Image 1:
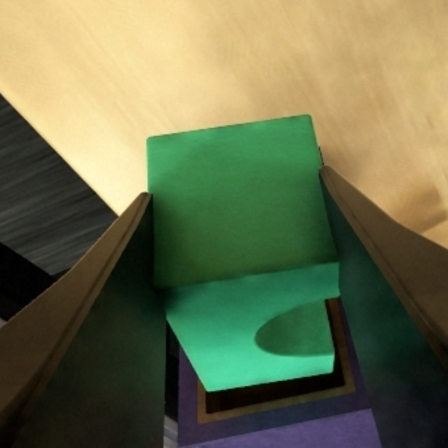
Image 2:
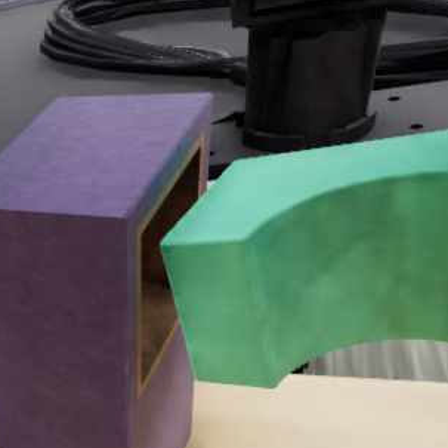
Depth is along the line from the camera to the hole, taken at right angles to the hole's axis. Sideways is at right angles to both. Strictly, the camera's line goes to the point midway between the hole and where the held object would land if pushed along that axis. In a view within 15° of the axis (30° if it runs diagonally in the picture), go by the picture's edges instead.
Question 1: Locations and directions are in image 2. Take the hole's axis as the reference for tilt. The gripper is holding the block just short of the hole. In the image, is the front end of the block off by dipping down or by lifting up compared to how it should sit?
down
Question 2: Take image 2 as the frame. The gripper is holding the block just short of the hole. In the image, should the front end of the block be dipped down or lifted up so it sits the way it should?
up
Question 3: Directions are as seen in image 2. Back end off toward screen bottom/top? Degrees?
Toward screen top, 7°
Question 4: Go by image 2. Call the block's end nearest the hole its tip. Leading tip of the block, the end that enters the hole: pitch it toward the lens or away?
Toward the lens
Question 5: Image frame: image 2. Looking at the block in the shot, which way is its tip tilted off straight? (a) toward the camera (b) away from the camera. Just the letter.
b
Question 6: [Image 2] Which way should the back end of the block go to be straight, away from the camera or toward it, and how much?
Away from the camera, 15 degrees.
